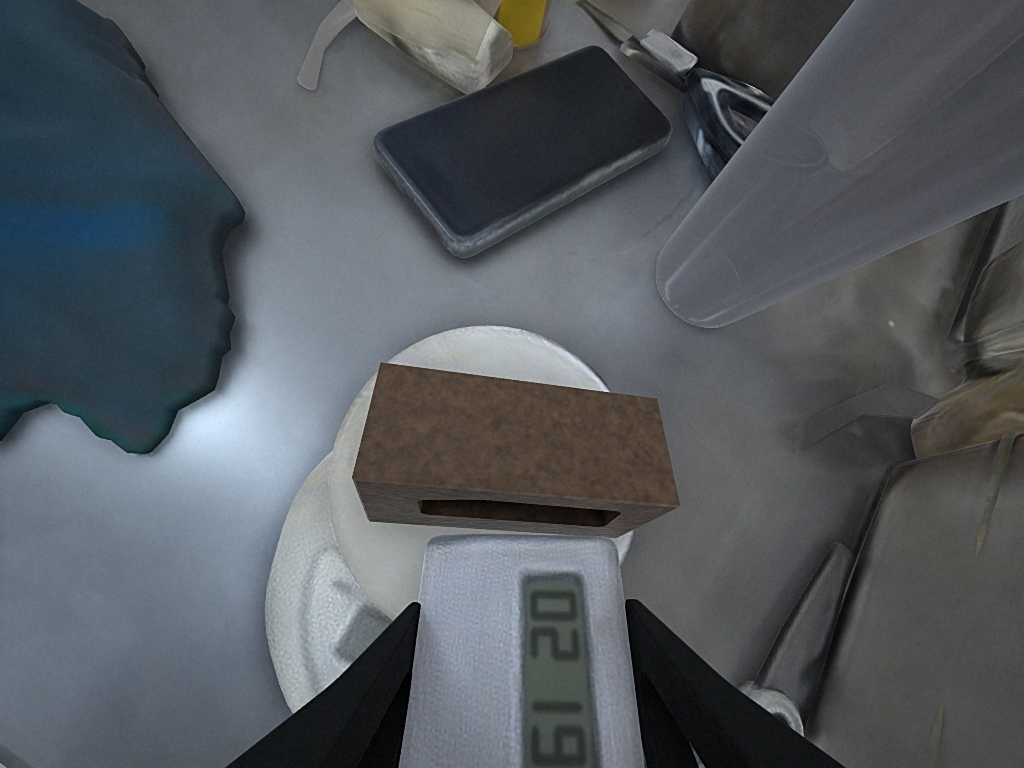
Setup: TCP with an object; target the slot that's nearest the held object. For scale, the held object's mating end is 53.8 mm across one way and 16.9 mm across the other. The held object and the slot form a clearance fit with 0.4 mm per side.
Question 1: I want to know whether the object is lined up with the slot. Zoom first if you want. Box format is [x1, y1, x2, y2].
[210, 318, 660, 768]
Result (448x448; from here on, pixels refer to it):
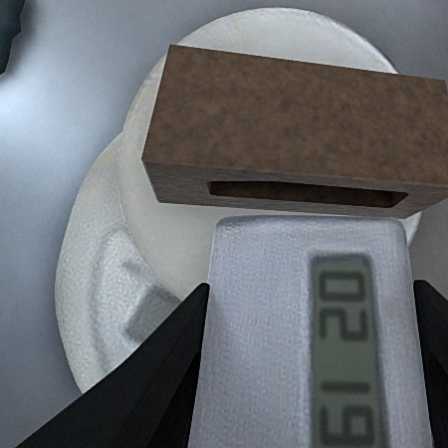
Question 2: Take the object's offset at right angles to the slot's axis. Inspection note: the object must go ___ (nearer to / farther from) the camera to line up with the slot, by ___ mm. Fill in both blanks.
Nearer to, 10.9 mm
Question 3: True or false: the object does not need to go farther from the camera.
True
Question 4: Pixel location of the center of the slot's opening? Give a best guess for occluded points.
(309, 193)
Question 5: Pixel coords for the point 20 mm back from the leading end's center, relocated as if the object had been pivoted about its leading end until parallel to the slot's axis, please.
(310, 301)
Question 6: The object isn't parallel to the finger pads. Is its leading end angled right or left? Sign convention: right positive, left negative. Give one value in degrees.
0
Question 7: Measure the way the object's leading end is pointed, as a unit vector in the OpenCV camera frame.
[0.02, -0.83, 0.55]
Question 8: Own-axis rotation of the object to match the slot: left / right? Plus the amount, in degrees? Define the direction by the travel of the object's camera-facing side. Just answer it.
12 deg right
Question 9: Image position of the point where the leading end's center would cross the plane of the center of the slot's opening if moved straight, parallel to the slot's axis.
(310, 204)
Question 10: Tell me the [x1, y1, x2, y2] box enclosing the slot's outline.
[207, 180, 406, 207]
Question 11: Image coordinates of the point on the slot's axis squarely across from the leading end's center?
(309, 211)
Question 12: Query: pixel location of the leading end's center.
(310, 220)
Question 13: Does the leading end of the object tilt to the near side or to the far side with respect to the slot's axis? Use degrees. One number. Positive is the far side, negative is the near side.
0
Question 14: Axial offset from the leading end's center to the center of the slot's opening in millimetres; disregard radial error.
4.5 mm
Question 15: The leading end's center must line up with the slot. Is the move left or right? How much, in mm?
0.4 mm left
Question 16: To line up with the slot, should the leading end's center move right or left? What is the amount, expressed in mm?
0.4 mm left
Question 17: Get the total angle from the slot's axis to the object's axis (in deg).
0
